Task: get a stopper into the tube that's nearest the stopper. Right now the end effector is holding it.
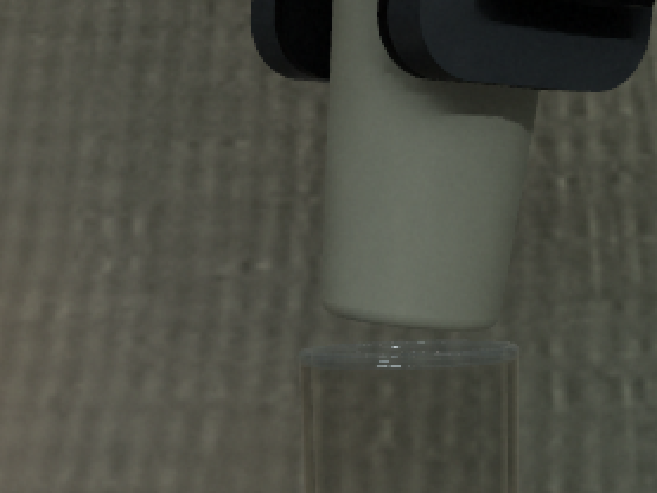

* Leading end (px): (408, 320)
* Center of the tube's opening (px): (408, 347)
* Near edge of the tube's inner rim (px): (408, 354)
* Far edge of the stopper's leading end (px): (408, 312)
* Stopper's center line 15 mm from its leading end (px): (426, 151)
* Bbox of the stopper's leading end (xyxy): [319, 308, 497, 333]
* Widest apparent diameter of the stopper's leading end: 179 px
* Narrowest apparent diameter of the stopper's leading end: 17 px
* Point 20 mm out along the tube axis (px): (404, 120)
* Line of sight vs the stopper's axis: 85°
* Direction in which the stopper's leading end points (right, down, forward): [-0.10, 0.96, 0.25]
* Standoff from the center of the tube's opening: 2 mm
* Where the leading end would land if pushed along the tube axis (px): (408, 347)
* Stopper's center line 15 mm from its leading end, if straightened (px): (405, 150)
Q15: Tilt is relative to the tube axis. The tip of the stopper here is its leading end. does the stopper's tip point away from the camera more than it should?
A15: yes
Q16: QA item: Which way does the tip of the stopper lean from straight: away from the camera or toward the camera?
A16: The tip leans 3° away from the camera.
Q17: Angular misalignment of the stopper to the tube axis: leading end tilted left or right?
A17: Left
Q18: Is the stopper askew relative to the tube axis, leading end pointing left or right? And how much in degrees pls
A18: 7° left
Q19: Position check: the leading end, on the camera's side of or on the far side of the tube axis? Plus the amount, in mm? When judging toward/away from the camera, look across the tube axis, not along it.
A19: Can't tell exactly from this view: probably between 8 mm to the camera's side and 7 mm to the far side. A closer look or another angle would help.
